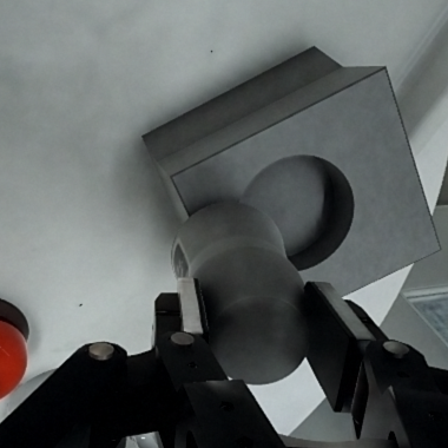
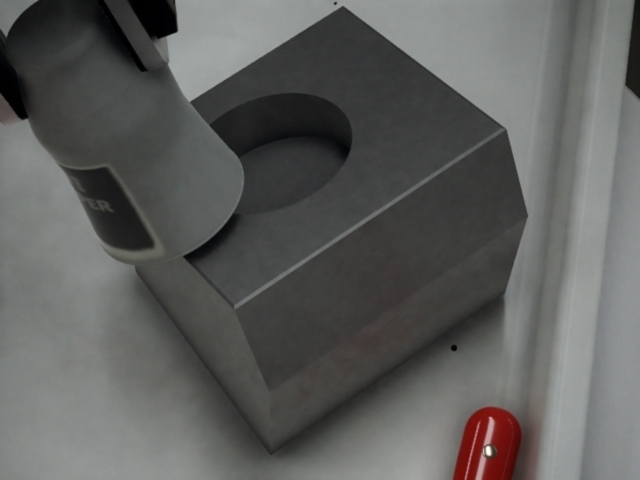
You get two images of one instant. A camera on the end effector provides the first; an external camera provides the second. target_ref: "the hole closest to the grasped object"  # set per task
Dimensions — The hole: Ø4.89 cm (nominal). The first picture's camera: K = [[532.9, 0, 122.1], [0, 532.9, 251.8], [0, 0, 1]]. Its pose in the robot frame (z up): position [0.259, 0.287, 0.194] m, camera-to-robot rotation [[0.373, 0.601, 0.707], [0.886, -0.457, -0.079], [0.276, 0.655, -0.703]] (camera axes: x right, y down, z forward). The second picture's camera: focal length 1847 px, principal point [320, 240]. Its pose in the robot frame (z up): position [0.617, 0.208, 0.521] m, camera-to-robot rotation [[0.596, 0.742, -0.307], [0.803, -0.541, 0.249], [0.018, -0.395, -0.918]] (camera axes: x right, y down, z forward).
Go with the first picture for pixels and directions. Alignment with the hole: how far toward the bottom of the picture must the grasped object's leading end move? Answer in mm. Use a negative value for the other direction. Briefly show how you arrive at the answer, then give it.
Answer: Leading end at [227, 256], hole at [295, 215]
Gap along the axis ≈ 4.7 mm
Pushed straight in, it lands at [224, 252]
Its miss has a component of 35.1 px toward the bottom of the picture
Scale that way ≈ 2.36 px/mm
Offset = 35.1 / 2.36 = 14.9 mm
Answer: -14.9
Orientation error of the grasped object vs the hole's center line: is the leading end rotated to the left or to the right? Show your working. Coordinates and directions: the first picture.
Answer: Leading end at [227, 256]
50 mm back along its center line: [248, 313]
If it were straight, that would be at [269, 308]
The difference has a component of 20.3 px to the left
At about 3.12 px/mm, that's 20.3 / 3.12 = 6.5 mm
Its rear end leans asin(6.5 / 50) = 7° that way, so its leading end points to the right
Answer: right
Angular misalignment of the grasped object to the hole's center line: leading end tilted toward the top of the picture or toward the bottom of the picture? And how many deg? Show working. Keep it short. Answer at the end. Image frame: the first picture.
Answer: Leading end at [227, 256]
50 mm back along its center line: [248, 313]
If it were straight, that would be at [269, 308]
The difference has a component of 5.4 px toward the bottom of the picture
At about 2.92 px/mm, that's 5.4 / 2.92 = 1.8 mm
Its rear end leans asin(1.8 / 50) = 2° that way, so its leading end points toward the top of the picture
Answer: up, 2°
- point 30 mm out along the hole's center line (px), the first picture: [328, 237]
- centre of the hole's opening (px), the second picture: [268, 151]
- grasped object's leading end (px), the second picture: [169, 201]
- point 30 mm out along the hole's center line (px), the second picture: [238, 72]
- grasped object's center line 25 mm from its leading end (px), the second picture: [129, 142]
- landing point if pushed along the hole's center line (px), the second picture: [174, 213]
